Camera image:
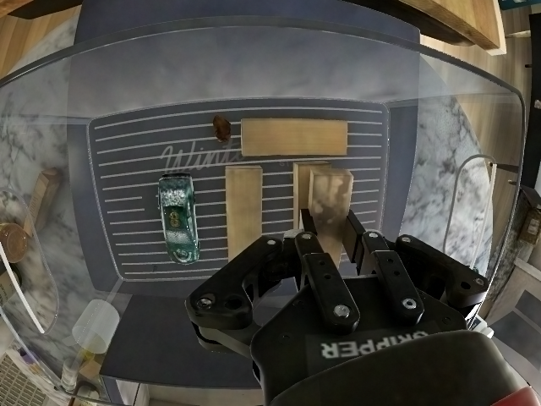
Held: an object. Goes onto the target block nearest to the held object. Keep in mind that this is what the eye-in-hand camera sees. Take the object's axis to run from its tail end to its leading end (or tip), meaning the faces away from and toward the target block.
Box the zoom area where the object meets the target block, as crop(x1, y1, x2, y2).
crop(250, 140, 440, 330)
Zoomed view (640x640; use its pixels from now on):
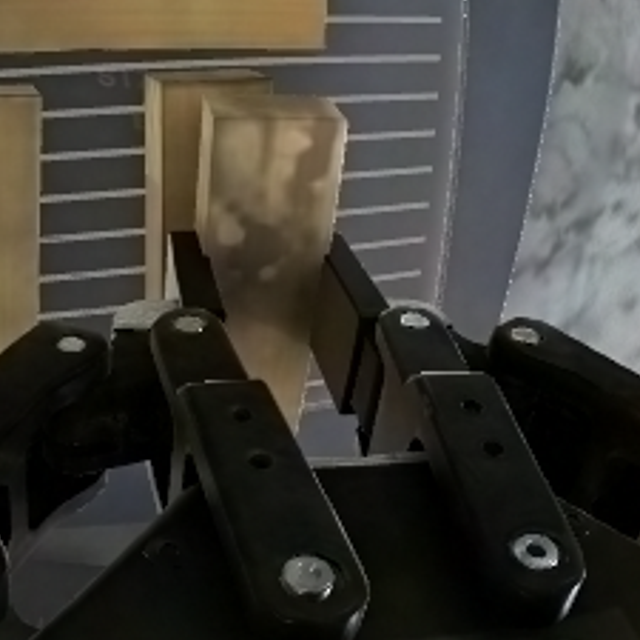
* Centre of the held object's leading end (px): [249, 264]
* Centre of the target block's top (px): [216, 249]
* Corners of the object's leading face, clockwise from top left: [202, 91], [328, 95], [283, 402], [179, 404]
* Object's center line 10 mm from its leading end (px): [257, 288]
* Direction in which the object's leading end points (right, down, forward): [0.02, -0.43, 0.90]
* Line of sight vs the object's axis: 31°
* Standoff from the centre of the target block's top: 9.3 mm
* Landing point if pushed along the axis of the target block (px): [234, 249]
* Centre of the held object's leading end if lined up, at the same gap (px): [230, 264]
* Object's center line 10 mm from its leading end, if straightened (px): [267, 281]

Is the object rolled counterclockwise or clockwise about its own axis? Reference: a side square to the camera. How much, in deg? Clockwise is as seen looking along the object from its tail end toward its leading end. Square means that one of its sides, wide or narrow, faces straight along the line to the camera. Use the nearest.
Clockwise, 23°

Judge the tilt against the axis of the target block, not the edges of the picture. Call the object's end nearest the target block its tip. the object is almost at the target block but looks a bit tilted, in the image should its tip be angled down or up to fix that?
its tip should be angled down.

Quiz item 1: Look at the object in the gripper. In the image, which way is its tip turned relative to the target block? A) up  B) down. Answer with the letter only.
A

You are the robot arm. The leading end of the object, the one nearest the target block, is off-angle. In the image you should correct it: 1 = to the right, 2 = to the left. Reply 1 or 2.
2

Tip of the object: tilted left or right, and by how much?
Right by 10°

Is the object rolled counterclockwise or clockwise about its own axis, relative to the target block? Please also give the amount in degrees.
Clockwise, 1°
